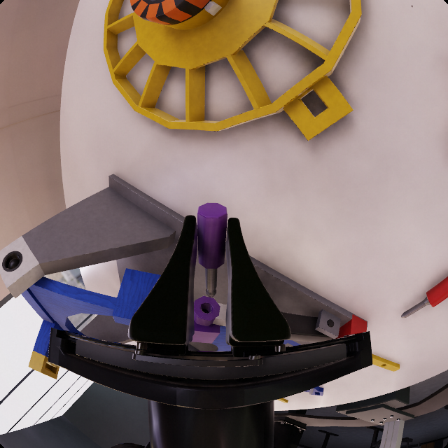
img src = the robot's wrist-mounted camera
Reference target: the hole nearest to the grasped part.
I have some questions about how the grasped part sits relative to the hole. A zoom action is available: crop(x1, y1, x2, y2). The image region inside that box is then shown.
crop(160, 250, 260, 350)
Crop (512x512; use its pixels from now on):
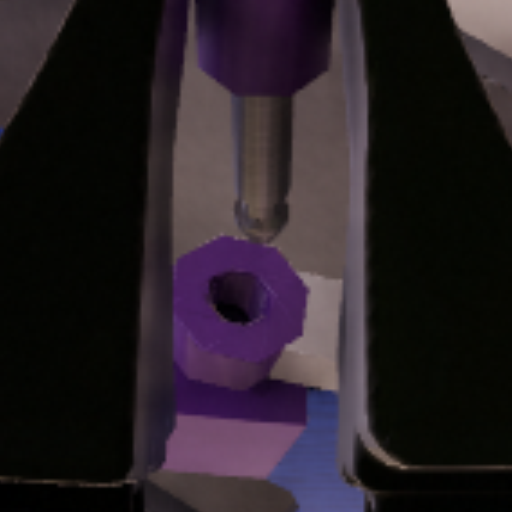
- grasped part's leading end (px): (261, 235)
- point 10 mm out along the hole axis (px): (253, 267)
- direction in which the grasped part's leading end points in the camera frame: [-0.05, 0.83, 0.56]
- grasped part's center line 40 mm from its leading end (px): (264, 40)
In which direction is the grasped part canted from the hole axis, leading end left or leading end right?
right
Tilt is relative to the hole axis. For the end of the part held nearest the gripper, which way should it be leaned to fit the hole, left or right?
right
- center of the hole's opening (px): (240, 298)
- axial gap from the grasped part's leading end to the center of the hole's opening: 17.0 mm
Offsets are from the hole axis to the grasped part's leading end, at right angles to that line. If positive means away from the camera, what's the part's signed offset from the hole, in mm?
+1.6 mm
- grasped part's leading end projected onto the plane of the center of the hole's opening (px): (238, 288)
